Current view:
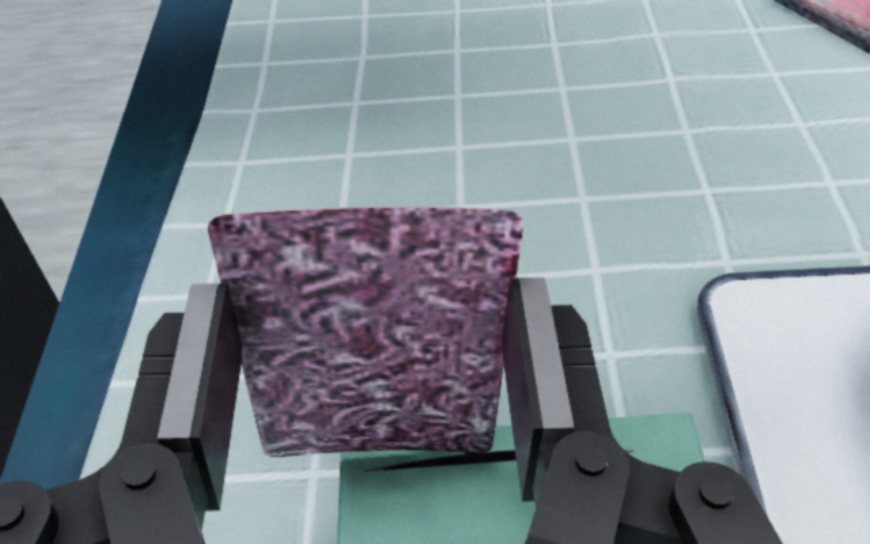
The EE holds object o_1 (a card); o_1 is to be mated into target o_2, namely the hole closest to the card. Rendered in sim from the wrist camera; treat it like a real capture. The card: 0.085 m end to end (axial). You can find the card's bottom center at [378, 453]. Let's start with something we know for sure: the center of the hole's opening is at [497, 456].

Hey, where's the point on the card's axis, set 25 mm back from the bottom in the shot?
[376, 397]

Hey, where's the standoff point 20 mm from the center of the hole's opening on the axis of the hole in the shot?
[496, 408]

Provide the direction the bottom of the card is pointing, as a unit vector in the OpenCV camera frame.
[-0.02, 0.65, 0.76]

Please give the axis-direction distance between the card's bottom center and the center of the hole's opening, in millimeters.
2.4

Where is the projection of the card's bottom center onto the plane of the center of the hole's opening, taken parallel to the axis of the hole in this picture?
[380, 458]

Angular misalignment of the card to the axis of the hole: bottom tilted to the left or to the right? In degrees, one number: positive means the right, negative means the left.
-5

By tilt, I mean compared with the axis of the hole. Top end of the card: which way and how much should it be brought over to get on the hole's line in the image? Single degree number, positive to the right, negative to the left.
-5°

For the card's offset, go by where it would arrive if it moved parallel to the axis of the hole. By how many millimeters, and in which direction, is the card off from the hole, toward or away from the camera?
3.9 mm away from the camera

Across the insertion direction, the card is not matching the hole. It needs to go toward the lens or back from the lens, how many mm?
Toward the lens, 3.9 mm.

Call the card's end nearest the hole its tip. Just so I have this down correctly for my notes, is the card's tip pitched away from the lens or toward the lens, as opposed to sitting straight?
Away

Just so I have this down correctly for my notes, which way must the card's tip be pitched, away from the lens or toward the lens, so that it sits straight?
Toward

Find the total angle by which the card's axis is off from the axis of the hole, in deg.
6
